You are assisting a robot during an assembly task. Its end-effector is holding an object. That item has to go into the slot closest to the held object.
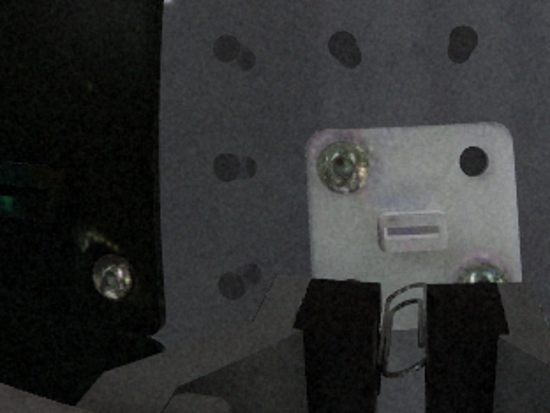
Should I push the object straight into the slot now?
Not yet. Swing the object's rear end 7° toward the top of the picture, pivoting on its leading end. Roll it 21° clockwise, as seen from its rear end. Shift the object 0.7 mm to the right and 9.1 mm toward the top of the picture. Then slide it straight in.

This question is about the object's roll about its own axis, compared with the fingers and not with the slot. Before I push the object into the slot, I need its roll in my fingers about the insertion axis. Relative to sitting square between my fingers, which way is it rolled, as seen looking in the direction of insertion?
Counterclockwise
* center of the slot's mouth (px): (412, 232)
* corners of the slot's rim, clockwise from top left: (384, 227), (438, 225), (439, 237), (385, 240)
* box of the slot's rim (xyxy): [384, 225, 439, 240]

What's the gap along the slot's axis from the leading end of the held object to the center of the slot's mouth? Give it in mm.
Hard to tell from nearly end-on: roughly 2 to 15 mm. A side view would help.
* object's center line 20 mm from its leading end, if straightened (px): (404, 314)
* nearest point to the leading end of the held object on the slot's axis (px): (411, 236)
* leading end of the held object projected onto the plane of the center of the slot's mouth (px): (408, 280)
